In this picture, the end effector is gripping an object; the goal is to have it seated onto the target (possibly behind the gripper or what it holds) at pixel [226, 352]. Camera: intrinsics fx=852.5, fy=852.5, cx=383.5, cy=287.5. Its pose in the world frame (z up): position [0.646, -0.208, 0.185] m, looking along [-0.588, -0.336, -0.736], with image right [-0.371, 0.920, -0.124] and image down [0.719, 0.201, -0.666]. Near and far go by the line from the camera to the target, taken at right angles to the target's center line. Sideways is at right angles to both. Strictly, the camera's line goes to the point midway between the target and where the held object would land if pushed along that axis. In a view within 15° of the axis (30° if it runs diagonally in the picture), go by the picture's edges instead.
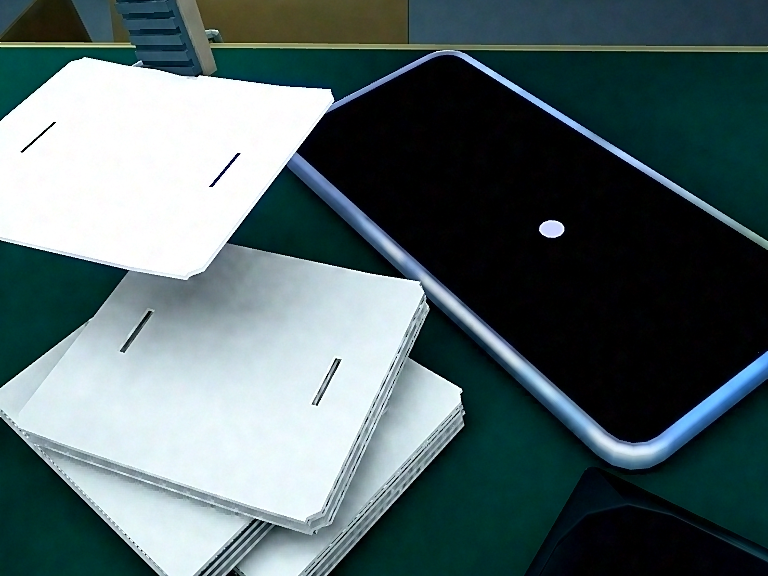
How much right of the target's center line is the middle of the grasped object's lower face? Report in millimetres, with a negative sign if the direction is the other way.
-2.5

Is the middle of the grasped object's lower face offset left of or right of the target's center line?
left

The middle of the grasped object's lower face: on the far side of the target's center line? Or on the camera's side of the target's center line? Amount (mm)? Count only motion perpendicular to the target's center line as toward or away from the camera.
far side, 35.1 mm

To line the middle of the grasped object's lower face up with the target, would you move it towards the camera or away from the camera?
towards

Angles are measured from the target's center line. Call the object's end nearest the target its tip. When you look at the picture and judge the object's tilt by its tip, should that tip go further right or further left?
The tip should go further right.

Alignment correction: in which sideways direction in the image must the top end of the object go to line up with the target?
Left

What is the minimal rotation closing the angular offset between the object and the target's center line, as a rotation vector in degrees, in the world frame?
[0, 3, 0]

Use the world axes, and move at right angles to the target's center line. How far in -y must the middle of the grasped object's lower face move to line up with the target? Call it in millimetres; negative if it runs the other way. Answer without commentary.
-27.4

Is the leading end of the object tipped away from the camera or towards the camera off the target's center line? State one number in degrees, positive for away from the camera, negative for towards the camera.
-2

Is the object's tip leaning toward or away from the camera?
It's leaning toward the camera.

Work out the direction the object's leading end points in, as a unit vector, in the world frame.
[0.06, 0.00, -1.00]
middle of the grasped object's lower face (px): (128, 155)
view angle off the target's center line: 42 degrees
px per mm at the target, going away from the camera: 3.2
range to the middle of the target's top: 20.4 cm
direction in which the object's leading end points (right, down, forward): [0.10, 0.71, 0.70]
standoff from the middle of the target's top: 36.4 mm
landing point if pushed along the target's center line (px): (176, 264)
